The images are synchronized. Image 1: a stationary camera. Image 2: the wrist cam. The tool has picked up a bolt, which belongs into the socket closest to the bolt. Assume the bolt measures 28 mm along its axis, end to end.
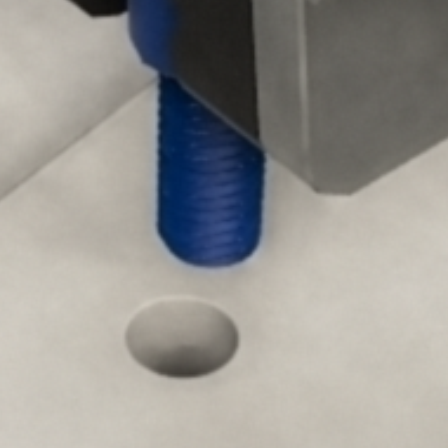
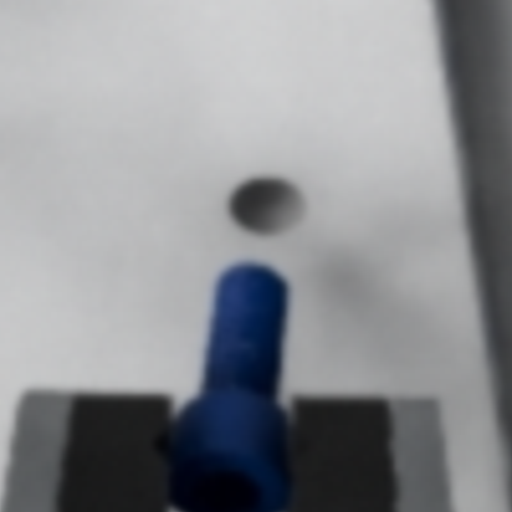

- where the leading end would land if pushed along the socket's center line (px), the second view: [260, 217]
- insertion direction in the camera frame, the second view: [0.01, -0.62, 0.79]
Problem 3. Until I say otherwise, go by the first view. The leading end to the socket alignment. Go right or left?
left
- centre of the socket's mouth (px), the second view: [268, 207]
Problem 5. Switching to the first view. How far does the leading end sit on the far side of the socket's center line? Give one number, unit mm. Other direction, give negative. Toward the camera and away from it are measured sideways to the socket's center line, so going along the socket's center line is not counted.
0
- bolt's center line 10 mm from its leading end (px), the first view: [212, 137]
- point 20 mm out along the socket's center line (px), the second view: [255, 336]
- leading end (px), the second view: [253, 287]
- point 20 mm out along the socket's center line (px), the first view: [188, 150]
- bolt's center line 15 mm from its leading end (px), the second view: [240, 389]
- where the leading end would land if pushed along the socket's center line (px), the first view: [204, 333]
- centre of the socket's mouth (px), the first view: [181, 335]
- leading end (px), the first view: [208, 232]
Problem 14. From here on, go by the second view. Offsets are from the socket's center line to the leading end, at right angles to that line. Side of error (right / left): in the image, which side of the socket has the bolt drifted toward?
Left
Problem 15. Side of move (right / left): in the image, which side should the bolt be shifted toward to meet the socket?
Right
